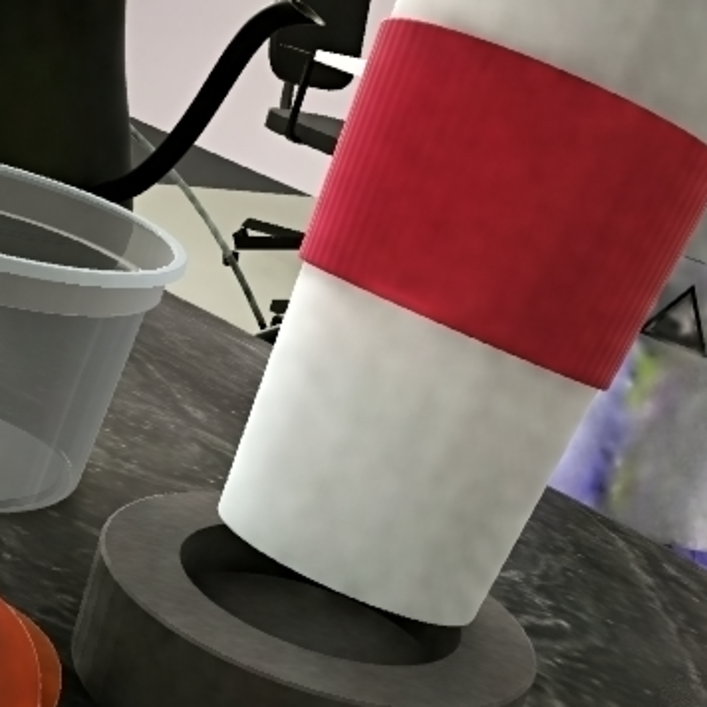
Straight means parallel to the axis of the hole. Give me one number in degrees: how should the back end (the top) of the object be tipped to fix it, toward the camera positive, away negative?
+10°

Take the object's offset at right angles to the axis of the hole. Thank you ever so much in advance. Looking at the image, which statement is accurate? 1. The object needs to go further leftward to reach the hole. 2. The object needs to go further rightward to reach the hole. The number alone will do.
1

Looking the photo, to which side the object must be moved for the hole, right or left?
Left

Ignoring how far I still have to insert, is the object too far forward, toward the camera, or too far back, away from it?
It's too far back.

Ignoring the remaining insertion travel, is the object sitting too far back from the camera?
Yes.

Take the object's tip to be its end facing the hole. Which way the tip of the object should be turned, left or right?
It should be turned to the right.

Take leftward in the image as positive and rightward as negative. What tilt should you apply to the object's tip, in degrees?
-5°

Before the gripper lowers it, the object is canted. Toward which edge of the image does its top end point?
Right
